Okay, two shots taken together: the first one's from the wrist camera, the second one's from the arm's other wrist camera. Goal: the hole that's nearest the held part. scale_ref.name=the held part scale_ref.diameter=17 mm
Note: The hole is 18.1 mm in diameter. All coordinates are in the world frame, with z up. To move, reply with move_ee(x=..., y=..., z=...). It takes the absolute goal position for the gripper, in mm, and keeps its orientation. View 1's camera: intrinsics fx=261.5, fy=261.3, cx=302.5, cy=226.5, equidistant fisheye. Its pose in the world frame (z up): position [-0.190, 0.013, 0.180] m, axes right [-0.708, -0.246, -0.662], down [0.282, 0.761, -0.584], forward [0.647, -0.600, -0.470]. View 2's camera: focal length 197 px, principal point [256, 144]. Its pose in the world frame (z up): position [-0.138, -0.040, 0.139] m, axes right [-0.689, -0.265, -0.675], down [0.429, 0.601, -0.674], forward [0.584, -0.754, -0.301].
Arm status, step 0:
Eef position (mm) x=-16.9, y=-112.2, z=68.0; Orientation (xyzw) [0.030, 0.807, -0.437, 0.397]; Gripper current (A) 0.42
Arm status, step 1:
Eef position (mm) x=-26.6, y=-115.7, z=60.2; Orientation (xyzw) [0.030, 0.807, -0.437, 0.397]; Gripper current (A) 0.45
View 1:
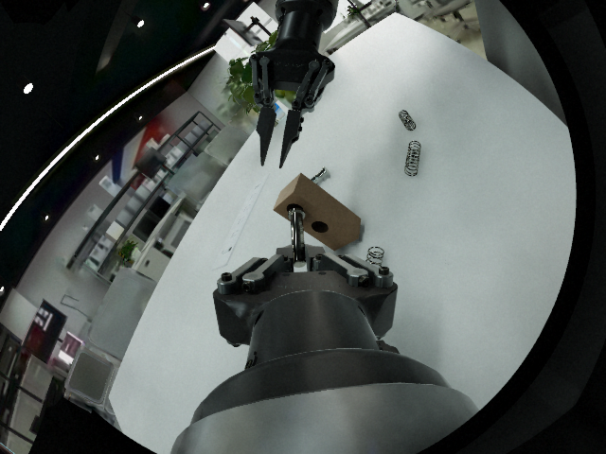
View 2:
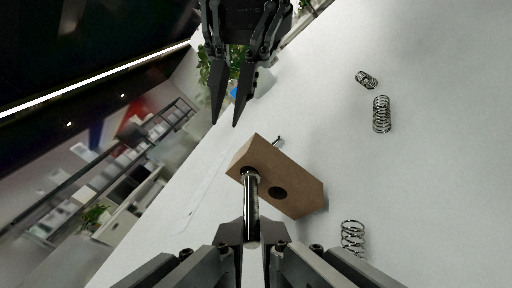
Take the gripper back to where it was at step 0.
move_ee(x=-16.9, y=-112.2, z=68.0)
